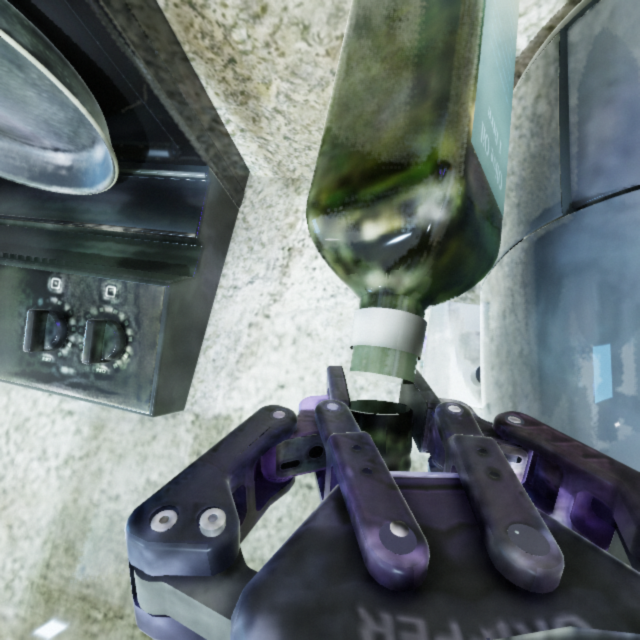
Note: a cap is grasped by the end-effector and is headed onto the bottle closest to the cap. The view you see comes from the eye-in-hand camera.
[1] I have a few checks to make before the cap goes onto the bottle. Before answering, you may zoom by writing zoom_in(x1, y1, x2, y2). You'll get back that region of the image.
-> zoom_in(310, 330, 450, 470)
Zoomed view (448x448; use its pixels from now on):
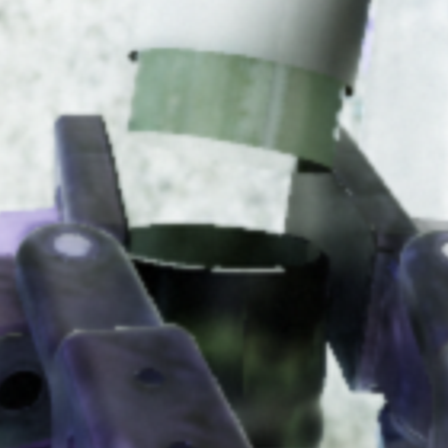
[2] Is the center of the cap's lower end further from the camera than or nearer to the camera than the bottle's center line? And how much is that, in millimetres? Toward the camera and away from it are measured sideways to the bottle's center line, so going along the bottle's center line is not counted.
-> Unclear from this view: somewhere between 1 mm nearer and 16 mm further. A closer look or another angle would help.
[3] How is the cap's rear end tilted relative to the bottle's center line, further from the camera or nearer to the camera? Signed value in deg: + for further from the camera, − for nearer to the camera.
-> 13
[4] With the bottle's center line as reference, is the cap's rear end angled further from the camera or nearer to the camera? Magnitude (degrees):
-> further, 13°
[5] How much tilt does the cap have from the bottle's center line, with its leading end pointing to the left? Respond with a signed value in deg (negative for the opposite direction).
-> 7
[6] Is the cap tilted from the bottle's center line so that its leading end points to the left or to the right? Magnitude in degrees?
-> left, 7°
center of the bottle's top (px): (227, 153)
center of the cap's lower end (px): (212, 244)
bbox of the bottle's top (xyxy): [125, 132, 333, 174]
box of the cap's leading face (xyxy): [99, 222, 329, 271]
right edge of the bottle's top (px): (333, 172)
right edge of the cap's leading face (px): (329, 253)
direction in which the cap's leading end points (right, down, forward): [0.04, -1.00, 0.03]
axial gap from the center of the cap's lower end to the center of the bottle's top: 12 mm
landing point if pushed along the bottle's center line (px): (225, 157)
